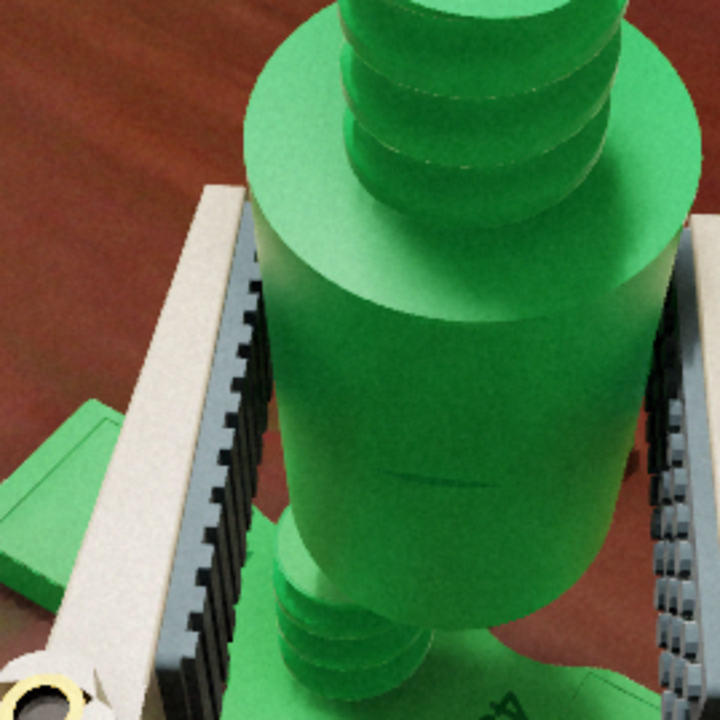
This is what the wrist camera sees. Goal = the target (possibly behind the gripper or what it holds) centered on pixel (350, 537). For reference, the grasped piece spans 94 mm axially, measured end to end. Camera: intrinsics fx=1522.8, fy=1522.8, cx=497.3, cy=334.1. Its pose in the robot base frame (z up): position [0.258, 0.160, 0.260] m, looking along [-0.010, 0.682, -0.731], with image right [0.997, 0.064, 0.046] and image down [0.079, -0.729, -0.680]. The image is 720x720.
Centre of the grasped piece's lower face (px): (453, 476)
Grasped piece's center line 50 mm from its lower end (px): (467, 243)
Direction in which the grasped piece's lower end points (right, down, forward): [-0.05, 0.55, 0.83]
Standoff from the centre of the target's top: 21.1 mm
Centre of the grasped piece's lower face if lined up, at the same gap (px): (346, 443)
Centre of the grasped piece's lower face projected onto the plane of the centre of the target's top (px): (449, 570)
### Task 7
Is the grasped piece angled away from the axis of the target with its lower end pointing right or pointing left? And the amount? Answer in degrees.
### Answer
0°
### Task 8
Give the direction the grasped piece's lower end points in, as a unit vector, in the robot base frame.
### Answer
[-0.02, 0.16, -0.99]
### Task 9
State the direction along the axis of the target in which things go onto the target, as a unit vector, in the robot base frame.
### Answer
[0.00, 0.00, -1.00]
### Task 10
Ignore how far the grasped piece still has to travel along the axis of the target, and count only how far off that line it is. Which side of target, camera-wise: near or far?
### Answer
Near.
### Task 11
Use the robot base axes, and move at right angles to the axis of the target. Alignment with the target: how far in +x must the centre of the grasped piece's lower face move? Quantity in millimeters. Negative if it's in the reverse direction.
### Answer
-14.3
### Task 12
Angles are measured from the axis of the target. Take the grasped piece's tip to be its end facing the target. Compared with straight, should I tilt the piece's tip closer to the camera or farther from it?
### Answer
Closer to the camera.
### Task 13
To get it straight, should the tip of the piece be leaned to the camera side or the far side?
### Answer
Lean it 9° to the camera side.
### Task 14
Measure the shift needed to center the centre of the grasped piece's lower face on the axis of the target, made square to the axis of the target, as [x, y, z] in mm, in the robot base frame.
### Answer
[-14.3, 4.0, 0.0]
